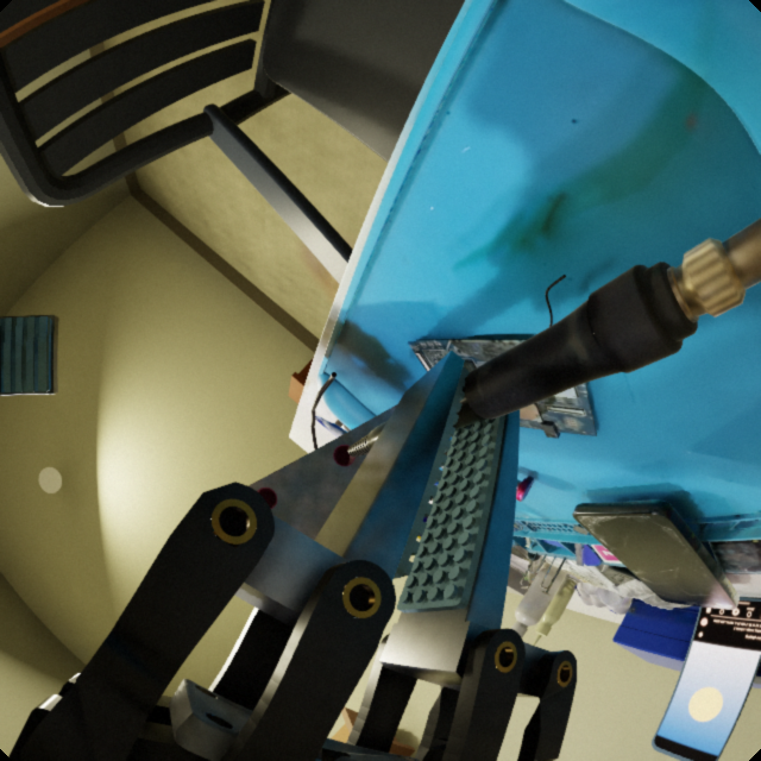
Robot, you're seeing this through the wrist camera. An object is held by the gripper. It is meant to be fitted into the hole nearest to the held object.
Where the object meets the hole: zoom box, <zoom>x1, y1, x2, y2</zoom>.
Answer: <zoom>280, 410, 400, 530</zoom>
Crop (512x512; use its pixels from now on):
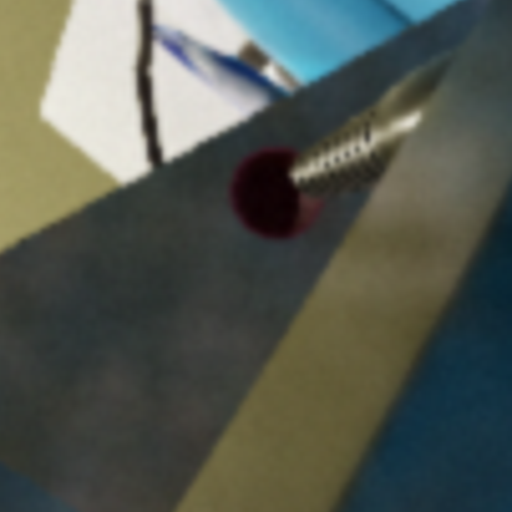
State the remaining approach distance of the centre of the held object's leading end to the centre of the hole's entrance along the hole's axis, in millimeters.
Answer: Hard to tell when looking along the axis: probably 15 to 38 mm. A side view would help.
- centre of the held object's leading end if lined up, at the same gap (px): (302, 181)
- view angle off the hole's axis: 11°
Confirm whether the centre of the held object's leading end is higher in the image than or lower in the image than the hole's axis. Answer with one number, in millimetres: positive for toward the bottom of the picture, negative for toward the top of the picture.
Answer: -0.8
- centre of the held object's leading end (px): (313, 175)
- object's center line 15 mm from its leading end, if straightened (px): (337, 164)
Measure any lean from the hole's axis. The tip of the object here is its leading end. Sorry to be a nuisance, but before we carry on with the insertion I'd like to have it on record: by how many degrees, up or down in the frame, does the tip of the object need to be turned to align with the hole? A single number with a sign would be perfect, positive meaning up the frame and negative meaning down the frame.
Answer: +3°
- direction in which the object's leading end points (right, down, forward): [-0.38, 0.31, 0.87]
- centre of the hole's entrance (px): (277, 193)
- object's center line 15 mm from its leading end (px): (352, 159)
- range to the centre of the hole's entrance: 21.5 cm
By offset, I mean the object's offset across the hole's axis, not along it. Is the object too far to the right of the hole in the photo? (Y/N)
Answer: Y
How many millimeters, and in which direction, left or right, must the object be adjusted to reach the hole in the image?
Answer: 1.4 mm, left
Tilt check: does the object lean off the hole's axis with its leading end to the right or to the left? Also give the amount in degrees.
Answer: 7° left
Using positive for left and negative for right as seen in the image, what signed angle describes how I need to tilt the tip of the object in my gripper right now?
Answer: -7°
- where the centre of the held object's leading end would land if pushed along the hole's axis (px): (286, 187)
